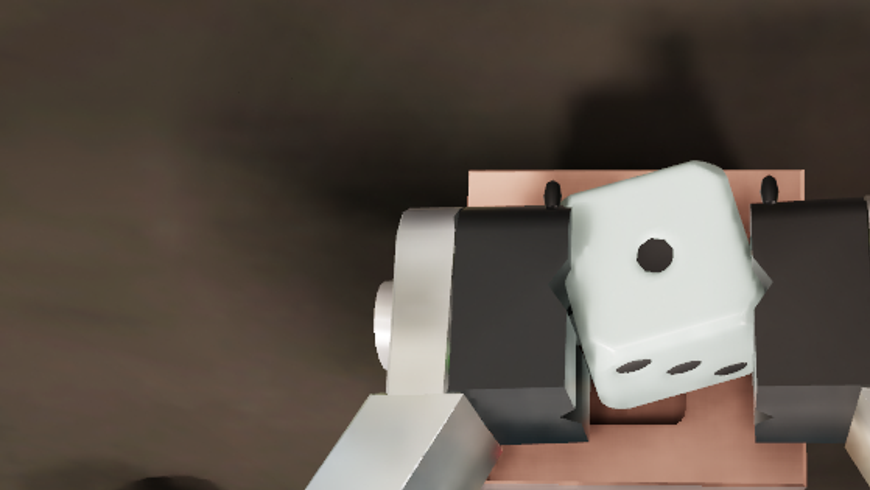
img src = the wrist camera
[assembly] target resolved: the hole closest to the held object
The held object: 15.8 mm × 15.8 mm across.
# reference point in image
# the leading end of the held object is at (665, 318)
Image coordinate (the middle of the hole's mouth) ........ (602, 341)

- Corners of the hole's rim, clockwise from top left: (522, 260), (686, 260), (685, 425), (517, 424)
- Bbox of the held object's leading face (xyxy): [564, 222, 770, 418]
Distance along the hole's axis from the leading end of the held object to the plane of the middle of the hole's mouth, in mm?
Unclear when looking along the axis: roughly 0 to 11 mm. A look from the side would settle it.
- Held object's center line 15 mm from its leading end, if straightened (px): (658, 284)
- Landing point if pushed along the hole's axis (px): (668, 332)
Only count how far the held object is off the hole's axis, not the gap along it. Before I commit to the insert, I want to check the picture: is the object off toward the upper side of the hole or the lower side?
It's off toward the upper side in the picture.
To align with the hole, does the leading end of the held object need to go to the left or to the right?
Left
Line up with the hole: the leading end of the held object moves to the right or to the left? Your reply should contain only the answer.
Left
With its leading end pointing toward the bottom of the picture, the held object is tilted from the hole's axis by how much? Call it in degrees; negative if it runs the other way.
8.9
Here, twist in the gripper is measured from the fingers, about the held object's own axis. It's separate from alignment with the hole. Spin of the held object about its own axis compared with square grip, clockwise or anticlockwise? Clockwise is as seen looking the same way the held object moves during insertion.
Anticlockwise
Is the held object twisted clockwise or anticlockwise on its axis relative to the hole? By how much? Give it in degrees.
Anticlockwise, 16.6°
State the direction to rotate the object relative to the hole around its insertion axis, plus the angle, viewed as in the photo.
clockwise, 16.6°
